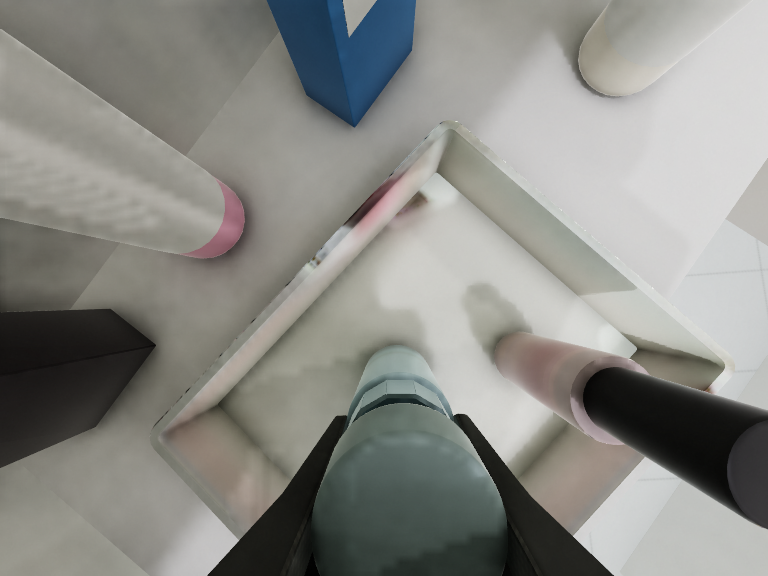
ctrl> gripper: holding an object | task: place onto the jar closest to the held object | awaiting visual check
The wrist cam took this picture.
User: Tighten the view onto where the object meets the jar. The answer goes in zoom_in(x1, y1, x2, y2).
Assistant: zoom_in(320, 306, 590, 576)
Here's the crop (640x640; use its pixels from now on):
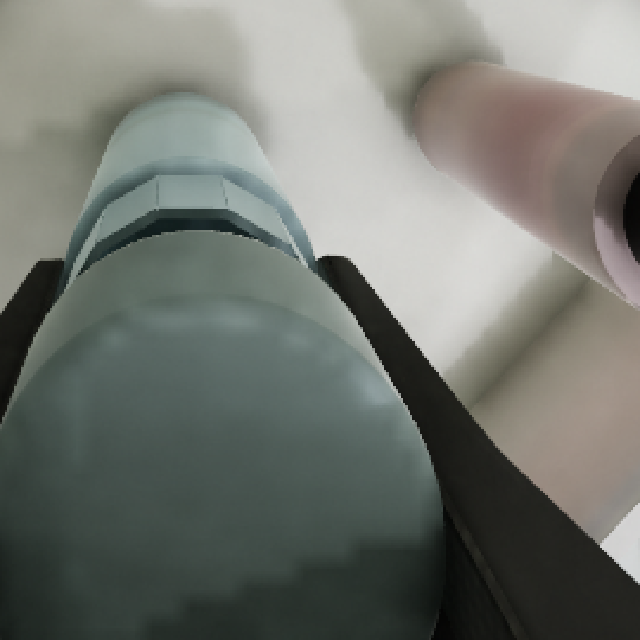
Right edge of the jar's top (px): (333, 340)
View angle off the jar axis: 32°
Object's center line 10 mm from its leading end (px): (206, 487)
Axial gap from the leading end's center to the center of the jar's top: 8 mm
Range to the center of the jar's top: 8.9 cm
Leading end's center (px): (199, 410)

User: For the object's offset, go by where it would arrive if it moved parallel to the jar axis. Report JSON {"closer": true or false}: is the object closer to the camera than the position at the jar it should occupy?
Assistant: {"closer": false}

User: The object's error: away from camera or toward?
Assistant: Away from the camera.
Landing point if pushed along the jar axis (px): (196, 365)
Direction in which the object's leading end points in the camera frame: [0.03, 0.05, 1.00]
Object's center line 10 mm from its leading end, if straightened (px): (205, 487)
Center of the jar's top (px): (193, 346)
